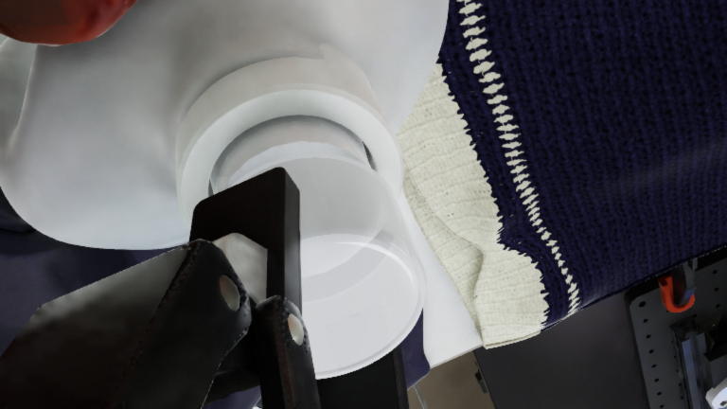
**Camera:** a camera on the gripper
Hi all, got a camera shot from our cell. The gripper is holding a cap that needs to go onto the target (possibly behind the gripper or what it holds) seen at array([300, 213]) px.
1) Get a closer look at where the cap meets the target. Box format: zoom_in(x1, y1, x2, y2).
zoom_in(120, 59, 470, 409)
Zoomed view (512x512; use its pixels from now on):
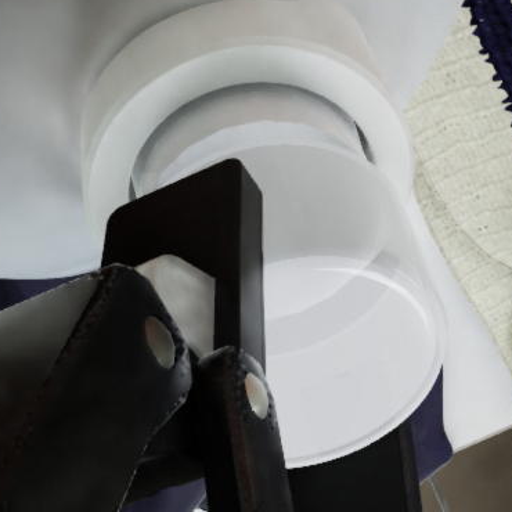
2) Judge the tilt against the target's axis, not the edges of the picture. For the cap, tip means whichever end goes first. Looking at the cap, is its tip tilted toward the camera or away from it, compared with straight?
toward
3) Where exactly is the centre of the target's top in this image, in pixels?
(263, 226)
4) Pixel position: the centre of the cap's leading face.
(271, 257)
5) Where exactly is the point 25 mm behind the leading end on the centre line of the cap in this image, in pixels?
(300, 366)
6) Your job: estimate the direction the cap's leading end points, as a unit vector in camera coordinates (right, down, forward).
[-0.22, -0.59, 0.77]
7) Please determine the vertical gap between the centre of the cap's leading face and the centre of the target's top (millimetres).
8.3 mm
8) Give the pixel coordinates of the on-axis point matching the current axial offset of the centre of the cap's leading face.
(271, 255)
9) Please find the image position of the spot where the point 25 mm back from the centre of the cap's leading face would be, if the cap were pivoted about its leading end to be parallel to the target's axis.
(297, 360)
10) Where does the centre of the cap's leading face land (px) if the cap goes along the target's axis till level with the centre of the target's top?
(263, 228)
